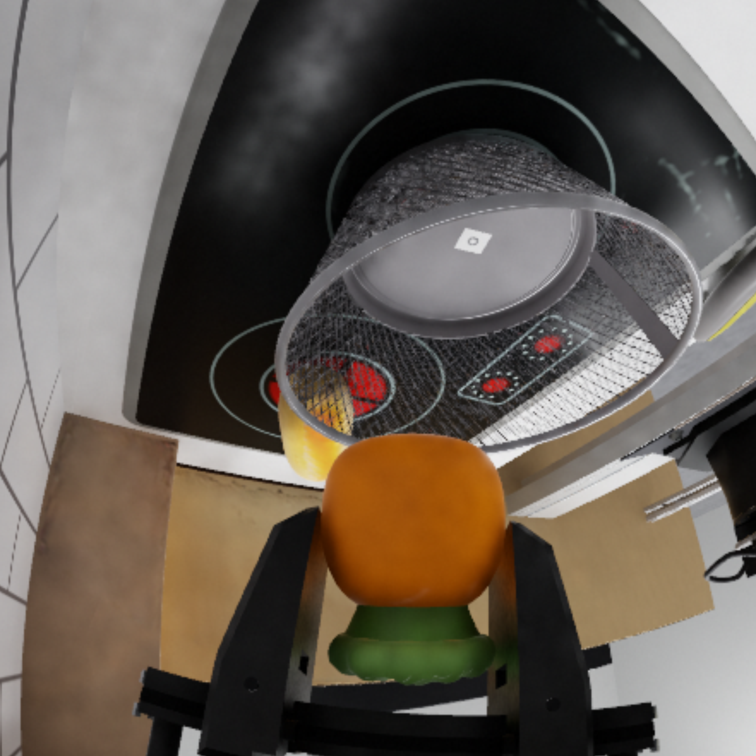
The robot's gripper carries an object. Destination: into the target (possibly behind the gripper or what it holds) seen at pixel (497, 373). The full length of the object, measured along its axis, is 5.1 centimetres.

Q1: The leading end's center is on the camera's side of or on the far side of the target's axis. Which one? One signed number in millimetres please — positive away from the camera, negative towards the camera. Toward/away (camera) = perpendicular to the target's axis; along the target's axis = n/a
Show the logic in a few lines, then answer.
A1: Leading end at (413, 451), target at (497, 373)
Gap along the axis ≈ 27.1 mm
Pushed straight in, it lands at (404, 355)
Its miss has a component of 32.8 px towards the camera
Scale that way ≈ 2.08 px/mm
Offset = 32.8 / 2.08 = 15.8 mm
Answer: -15.8
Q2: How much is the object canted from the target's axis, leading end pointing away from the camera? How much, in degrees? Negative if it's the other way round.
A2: -7
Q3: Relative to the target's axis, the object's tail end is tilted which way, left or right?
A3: left
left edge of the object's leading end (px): (345, 453)
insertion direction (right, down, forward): [-0.08, -0.82, 0.56]
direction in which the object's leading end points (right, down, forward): [0.01, -0.90, 0.44]
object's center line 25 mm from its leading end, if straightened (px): (423, 558)
